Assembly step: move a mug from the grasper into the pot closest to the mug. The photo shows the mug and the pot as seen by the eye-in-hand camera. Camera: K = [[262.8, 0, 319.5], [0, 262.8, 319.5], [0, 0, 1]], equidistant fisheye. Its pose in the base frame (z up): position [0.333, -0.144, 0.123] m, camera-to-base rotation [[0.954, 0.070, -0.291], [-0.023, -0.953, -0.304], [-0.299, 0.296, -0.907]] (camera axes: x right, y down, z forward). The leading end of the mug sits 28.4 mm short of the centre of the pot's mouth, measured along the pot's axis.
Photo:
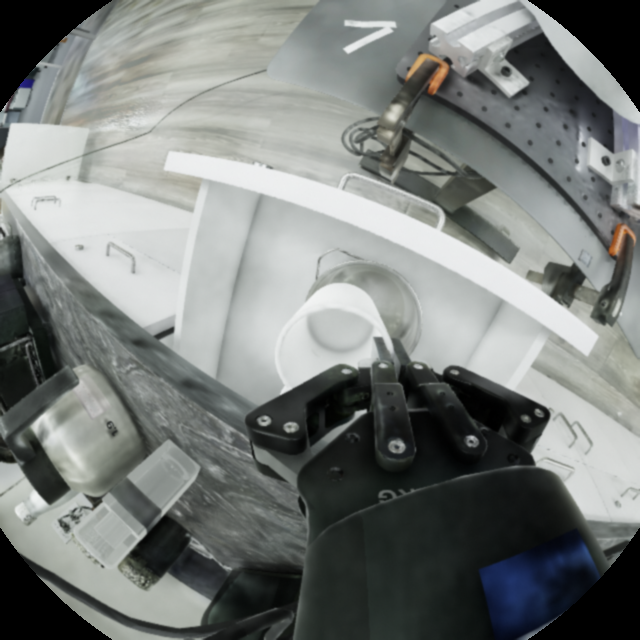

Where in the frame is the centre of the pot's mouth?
(361, 321)

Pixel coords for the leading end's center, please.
(340, 318)

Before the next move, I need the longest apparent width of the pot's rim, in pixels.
113

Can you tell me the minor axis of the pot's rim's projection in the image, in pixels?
106

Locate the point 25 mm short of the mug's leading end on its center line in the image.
(339, 328)

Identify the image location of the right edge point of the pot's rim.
(418, 327)

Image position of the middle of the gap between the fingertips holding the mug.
(384, 350)

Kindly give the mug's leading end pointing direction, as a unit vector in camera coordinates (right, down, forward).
[0.12, -0.32, 0.94]

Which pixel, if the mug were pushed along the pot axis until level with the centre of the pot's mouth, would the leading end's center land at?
(347, 310)

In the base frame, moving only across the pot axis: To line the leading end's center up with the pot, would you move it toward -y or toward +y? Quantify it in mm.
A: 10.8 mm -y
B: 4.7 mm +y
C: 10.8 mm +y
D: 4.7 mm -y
A

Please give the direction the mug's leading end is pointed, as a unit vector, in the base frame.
[-0.18, 0.01, -0.98]

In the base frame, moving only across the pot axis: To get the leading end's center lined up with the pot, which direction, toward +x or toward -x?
+x

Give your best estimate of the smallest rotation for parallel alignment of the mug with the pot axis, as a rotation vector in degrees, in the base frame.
[-1, -10, 0]

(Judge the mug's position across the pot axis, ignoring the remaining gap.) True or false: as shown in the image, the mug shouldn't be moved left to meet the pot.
True

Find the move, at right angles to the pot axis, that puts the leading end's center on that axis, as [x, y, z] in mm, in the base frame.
[14.0, -10.8, 0.0]

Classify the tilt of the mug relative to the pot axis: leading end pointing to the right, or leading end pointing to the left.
left

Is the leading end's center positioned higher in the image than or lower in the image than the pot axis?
higher

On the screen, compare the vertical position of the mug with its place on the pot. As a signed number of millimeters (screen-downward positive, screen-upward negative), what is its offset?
-10.5 mm
